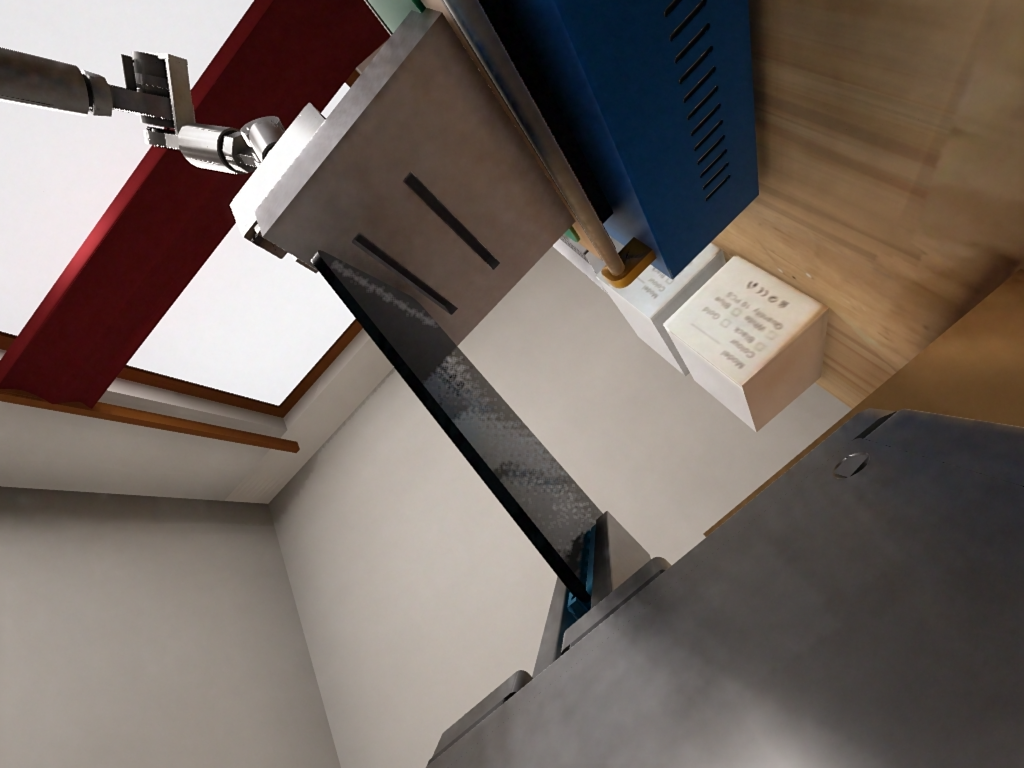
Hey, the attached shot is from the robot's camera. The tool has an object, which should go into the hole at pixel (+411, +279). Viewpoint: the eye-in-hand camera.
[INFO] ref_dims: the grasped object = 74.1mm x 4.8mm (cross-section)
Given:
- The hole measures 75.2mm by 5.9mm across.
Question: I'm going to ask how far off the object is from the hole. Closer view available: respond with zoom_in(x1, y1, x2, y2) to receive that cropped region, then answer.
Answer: zoom_in(90, 190, 620, 720)
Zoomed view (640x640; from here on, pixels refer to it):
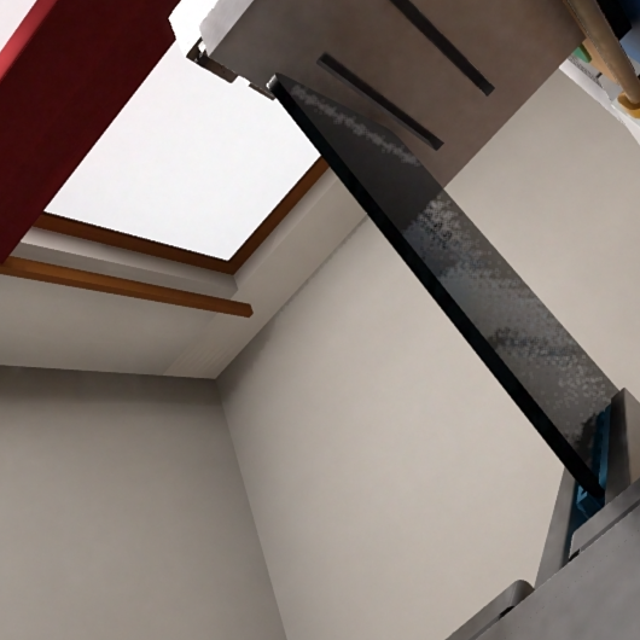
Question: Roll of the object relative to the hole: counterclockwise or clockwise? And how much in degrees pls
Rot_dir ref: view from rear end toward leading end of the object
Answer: Counterclockwise, 1°
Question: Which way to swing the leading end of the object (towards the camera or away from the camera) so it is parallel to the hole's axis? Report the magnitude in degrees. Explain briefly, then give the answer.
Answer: If it were straight, the object would be seen about 32° from end-on
It's seen about 50° from end-on
Its rear end leans 50 - 32 = 18° away from the camera, so its leading end points towards the camera
Answer: Away, 18°
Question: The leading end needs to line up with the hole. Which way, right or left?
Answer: Right
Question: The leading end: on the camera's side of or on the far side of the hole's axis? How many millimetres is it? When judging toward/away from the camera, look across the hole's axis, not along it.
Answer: Camera's side, 20.9 mm
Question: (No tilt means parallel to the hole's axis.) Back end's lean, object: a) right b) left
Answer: a
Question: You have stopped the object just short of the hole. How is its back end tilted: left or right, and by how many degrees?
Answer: Right, 6°
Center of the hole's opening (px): (387, 107)
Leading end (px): (337, 108)
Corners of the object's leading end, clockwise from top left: (273, 69), (390, 129), (383, 137), (265, 80)
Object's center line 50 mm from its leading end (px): (409, 195)
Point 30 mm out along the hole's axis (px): (413, 143)
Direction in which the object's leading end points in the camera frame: [-0.63, -0.71, 0.32]
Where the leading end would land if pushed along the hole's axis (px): (327, 93)
